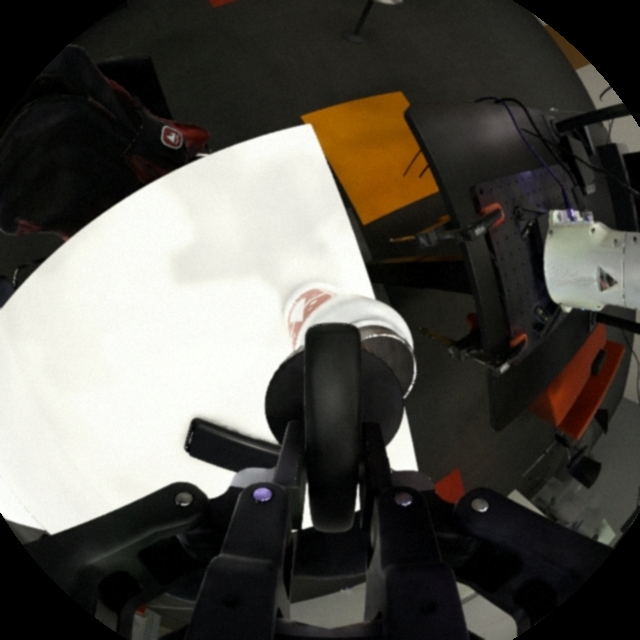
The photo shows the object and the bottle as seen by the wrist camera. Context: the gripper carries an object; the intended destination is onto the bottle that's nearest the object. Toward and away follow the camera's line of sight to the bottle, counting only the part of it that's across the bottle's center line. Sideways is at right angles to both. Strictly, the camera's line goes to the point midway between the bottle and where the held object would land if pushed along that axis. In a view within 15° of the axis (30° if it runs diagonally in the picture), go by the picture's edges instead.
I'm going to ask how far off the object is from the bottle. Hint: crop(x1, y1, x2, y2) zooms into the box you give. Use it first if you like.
crop(160, 260, 480, 580)
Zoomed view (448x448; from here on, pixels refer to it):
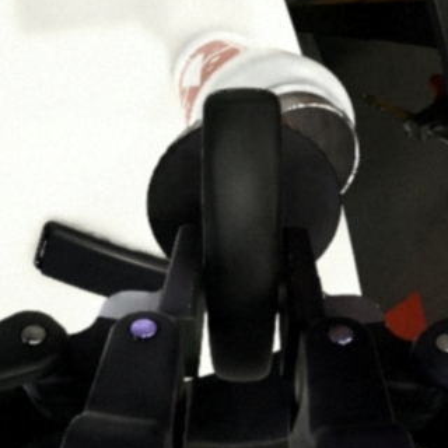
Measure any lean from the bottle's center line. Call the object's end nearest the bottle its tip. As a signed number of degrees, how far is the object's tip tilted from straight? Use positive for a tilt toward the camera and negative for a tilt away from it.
-12°
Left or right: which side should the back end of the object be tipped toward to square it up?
Right
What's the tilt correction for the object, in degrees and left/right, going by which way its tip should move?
9° left
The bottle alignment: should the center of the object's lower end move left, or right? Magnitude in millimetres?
26 mm right
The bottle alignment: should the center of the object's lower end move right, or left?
Right
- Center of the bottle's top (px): (304, 165)
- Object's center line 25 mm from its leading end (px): (243, 218)
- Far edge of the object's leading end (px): (286, 248)
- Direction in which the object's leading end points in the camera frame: [0.06, -0.12, 0.99]
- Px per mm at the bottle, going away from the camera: 1.9
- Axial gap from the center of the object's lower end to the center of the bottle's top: 10 mm
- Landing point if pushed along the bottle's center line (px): (238, 178)
